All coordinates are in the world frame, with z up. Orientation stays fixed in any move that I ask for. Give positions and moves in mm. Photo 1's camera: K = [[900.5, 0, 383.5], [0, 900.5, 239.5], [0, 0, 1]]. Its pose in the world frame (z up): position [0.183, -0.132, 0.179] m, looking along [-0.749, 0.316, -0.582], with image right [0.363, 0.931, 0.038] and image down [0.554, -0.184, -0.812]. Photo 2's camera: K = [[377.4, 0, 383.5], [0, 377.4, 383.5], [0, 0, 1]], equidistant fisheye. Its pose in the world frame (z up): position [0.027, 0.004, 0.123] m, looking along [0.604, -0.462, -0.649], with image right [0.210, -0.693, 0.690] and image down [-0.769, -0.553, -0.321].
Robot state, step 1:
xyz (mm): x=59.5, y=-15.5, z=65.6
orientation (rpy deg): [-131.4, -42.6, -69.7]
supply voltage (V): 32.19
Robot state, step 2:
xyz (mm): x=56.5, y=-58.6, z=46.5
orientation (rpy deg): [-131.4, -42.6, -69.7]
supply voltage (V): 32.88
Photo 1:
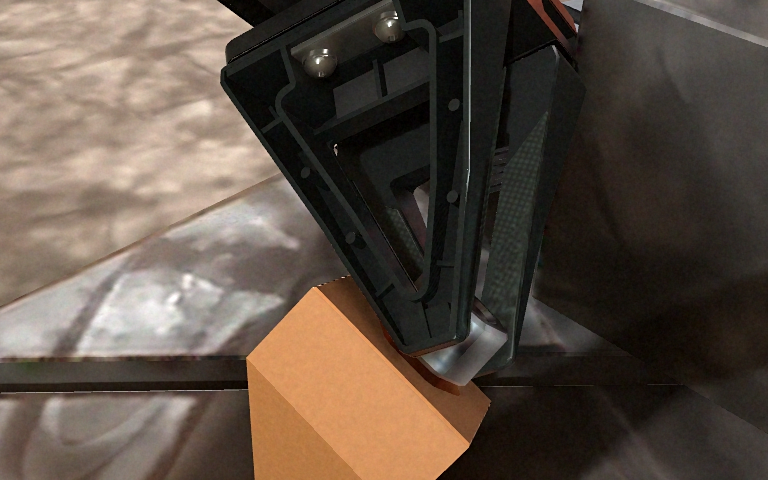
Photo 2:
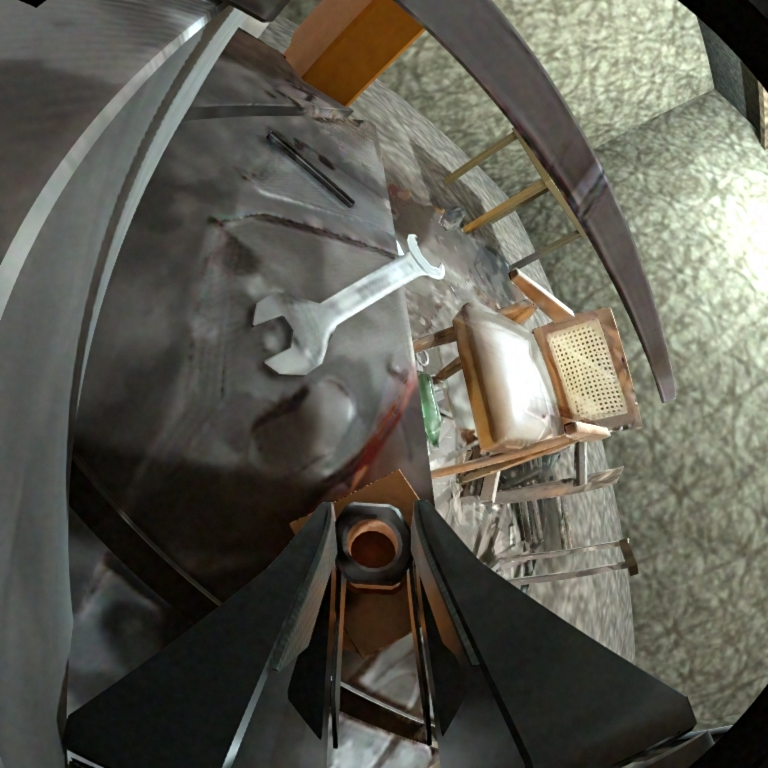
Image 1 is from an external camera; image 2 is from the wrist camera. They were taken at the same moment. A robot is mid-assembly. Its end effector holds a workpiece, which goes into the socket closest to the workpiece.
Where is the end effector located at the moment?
x=56.5, y=-58.6, z=46.5
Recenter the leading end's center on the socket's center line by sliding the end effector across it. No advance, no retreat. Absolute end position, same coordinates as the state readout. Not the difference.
x=56.1, y=-58.7, z=46.6
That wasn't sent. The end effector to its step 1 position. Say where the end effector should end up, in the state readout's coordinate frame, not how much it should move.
x=59.5, y=-15.5, z=65.6
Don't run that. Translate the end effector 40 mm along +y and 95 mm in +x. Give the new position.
x=151.5, y=-18.6, z=46.5
